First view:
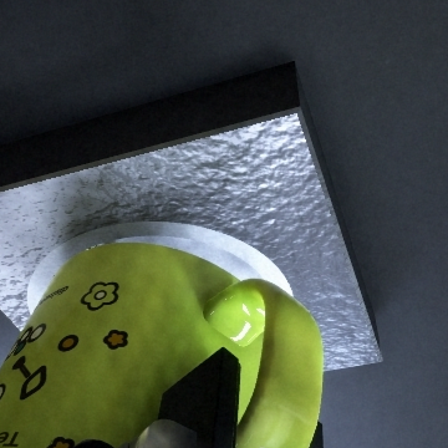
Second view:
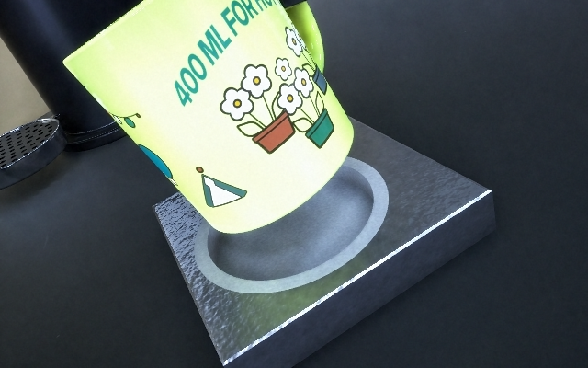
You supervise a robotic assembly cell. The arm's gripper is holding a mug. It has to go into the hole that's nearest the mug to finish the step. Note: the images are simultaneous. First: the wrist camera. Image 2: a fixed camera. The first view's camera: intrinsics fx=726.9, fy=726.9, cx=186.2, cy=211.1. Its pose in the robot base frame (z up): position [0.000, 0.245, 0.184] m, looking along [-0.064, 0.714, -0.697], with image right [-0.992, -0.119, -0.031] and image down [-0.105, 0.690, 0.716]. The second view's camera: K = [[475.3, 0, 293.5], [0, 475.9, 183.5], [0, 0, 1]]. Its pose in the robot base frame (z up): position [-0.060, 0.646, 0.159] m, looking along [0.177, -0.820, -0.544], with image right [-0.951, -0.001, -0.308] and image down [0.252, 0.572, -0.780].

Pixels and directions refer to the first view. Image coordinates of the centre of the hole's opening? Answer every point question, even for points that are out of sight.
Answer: (160, 312)
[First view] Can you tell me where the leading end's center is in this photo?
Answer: (164, 330)
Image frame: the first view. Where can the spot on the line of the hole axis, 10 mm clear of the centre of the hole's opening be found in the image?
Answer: (159, 335)
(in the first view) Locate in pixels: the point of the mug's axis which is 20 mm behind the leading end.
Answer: (146, 377)
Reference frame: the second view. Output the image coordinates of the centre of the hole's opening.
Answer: (287, 213)
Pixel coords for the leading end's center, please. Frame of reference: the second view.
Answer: (279, 171)
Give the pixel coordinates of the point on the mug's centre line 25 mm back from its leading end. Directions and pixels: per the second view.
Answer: (250, 132)
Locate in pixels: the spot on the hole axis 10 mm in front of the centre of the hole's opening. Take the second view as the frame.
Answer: (281, 198)
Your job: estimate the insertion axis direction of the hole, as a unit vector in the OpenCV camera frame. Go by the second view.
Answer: [0.31, 0.78, 0.54]
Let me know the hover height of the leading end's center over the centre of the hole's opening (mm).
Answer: 17
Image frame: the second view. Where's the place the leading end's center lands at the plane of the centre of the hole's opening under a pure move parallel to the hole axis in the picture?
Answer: (290, 197)
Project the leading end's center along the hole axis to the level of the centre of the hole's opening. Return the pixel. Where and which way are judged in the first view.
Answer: (166, 291)
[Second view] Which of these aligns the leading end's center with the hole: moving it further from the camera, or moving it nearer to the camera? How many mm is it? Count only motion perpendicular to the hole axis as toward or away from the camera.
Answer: 12 mm nearer
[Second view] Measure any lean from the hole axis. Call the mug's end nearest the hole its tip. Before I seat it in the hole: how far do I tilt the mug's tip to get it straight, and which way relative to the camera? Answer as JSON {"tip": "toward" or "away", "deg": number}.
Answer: {"tip": "away", "deg": 6}
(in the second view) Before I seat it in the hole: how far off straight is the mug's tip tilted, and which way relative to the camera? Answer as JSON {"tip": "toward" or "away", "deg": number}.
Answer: {"tip": "toward", "deg": 6}
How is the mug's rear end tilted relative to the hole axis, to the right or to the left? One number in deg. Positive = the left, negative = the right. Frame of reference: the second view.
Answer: 13
